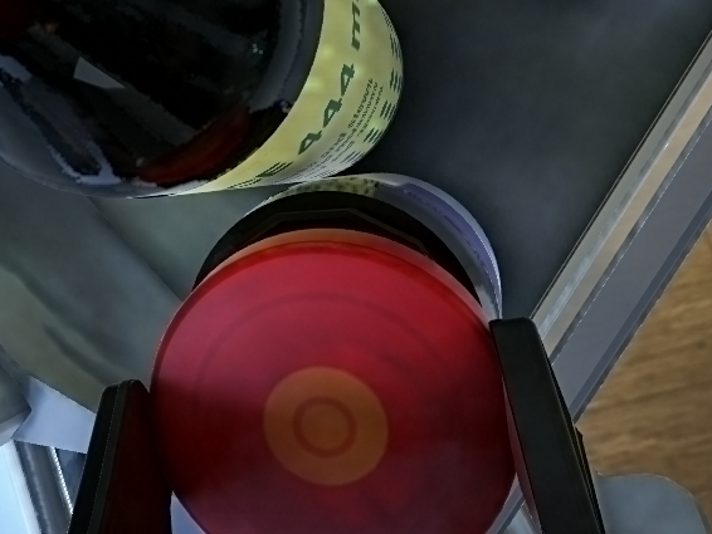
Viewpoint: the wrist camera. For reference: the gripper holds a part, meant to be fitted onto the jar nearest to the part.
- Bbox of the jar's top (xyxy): [186, 211, 468, 497]
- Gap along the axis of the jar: 10 mm
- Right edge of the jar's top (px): (472, 364)
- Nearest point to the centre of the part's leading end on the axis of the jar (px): (308, 366)
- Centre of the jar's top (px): (320, 353)
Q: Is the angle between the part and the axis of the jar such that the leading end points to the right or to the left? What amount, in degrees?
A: Left, 4.8 degrees
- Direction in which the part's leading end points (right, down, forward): [0.21, -0.14, 0.97]
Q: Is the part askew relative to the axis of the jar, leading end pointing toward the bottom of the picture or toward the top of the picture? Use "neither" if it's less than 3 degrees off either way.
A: Up
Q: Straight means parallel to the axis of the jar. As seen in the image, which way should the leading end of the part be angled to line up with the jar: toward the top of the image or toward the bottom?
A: bottom
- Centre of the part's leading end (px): (332, 399)
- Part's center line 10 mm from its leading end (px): (325, 424)
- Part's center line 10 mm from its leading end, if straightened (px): (320, 416)
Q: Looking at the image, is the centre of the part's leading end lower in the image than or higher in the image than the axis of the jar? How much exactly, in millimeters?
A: Lower, 6 mm
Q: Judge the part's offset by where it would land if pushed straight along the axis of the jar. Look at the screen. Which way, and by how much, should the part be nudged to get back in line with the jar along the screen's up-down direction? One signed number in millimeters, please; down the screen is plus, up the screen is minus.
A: -6 mm
